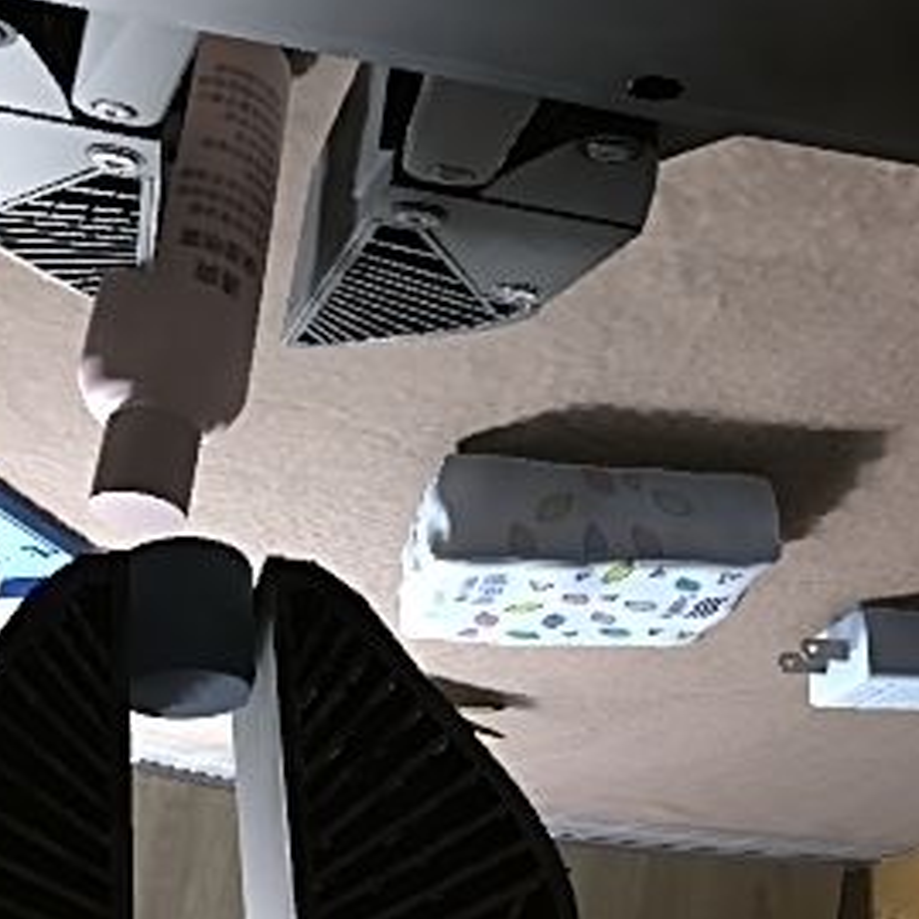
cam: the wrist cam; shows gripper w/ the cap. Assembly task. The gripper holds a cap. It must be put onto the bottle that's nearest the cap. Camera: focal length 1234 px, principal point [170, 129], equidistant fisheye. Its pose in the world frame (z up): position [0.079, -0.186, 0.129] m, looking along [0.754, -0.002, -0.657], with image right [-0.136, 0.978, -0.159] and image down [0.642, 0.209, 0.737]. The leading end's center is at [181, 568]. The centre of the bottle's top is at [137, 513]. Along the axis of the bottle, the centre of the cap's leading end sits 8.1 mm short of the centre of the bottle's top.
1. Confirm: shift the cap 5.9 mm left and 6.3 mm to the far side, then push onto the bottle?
Not yet. Swing the cap's back end 10° left and 9° to the far side, pivoting on its leading end. Then make that move, and push it straight on.
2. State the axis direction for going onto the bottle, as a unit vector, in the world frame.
[0.00, 0.00, -1.00]
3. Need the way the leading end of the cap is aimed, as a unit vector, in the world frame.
[0.16, -0.16, -0.97]
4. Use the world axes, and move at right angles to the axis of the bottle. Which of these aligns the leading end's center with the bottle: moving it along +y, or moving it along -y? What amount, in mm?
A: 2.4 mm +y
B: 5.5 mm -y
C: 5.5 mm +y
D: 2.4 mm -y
B
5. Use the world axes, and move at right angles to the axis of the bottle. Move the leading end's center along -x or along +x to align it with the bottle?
+x
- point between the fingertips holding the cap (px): [182, 611]
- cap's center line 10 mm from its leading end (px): [184, 651]
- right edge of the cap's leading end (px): [252, 569]
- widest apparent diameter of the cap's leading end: 142 px
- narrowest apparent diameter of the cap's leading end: 68 px
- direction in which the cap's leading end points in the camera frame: [-0.03, -0.65, 0.76]
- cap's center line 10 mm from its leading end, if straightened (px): [166, 655]
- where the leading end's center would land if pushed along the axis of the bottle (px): [192, 501]
